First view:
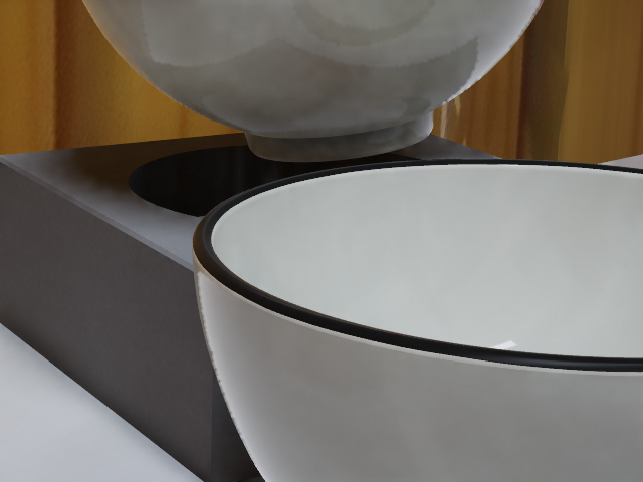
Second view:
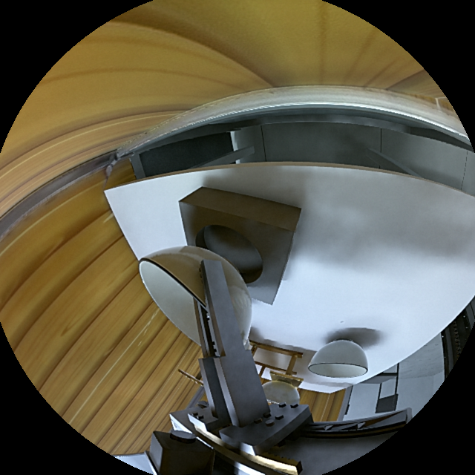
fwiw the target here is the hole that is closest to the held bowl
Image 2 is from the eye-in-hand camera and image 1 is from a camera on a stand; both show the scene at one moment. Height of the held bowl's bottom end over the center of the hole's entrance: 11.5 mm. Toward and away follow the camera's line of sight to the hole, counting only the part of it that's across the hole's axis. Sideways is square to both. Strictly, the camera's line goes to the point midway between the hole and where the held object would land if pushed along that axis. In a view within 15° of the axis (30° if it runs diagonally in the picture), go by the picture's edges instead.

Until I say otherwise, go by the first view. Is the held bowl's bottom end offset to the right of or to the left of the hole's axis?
Right

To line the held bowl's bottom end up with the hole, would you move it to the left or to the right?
Left

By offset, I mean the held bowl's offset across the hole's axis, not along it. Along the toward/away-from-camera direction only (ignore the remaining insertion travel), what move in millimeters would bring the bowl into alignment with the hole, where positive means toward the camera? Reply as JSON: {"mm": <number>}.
{"mm": -5.9}

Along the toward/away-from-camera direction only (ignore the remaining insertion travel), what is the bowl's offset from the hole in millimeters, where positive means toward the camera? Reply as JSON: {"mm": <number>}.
{"mm": 5.9}

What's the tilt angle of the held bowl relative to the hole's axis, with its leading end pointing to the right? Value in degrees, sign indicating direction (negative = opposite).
8

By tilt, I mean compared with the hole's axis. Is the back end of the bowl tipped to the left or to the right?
left

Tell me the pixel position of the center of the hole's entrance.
(302, 182)

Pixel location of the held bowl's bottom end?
(341, 139)

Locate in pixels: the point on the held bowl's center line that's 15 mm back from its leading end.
(334, 73)

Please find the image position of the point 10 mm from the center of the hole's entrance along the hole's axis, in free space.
(304, 139)

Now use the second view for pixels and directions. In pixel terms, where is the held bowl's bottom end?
(225, 272)

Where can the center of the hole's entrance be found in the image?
(226, 257)

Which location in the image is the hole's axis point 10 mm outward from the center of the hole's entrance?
(221, 264)

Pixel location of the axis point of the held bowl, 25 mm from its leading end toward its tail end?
(209, 287)

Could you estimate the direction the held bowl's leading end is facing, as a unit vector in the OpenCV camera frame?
[0.54, -0.47, 0.70]

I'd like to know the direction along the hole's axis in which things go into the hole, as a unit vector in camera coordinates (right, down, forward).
[0.43, -0.56, 0.70]

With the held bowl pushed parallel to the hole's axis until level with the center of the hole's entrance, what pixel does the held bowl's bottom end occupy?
(230, 265)

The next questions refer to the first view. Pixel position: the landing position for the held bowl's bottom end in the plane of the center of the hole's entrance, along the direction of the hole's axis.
(339, 190)

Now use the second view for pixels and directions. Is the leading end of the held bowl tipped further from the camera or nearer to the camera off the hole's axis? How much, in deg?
1° further
